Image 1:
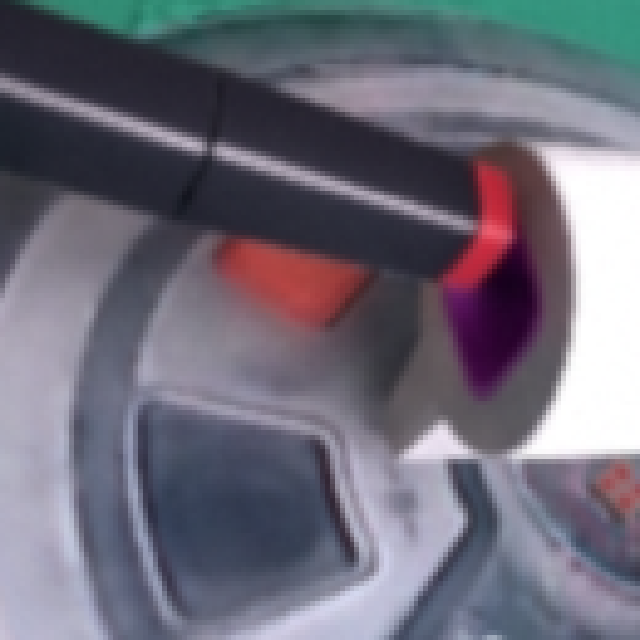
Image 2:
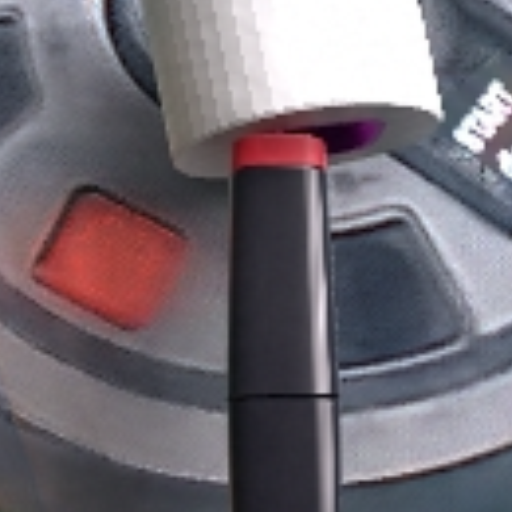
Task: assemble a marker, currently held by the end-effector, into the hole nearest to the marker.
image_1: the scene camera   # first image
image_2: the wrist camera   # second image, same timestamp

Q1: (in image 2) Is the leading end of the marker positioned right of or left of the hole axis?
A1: left

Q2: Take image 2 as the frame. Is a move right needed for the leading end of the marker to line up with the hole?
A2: yes

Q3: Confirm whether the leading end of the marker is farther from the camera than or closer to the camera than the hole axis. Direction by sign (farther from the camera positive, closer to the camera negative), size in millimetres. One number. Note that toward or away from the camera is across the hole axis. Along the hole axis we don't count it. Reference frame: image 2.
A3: -6.9

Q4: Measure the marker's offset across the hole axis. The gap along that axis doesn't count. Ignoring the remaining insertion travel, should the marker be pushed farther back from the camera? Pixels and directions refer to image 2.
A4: Yes.

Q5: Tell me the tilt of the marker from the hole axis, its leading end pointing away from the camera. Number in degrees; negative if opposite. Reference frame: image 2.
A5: 7

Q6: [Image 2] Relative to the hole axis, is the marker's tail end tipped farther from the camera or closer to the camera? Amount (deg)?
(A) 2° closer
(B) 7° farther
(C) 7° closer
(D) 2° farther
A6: C

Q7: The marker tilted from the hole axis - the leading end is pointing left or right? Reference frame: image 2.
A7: right

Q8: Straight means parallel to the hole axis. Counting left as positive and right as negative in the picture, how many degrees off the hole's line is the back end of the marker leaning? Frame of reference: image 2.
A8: 9°
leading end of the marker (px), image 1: (490, 231)
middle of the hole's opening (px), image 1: (488, 298)
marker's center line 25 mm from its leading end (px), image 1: (295, 174)
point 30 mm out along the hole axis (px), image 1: (247, 285)
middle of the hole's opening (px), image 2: (308, 143)
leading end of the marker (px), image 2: (276, 145)
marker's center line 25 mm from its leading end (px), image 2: (280, 314)
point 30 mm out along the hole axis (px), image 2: (344, 335)
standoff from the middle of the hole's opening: 1.2 mm
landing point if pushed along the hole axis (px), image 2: (275, 138)
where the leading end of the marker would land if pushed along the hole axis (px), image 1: (499, 232)
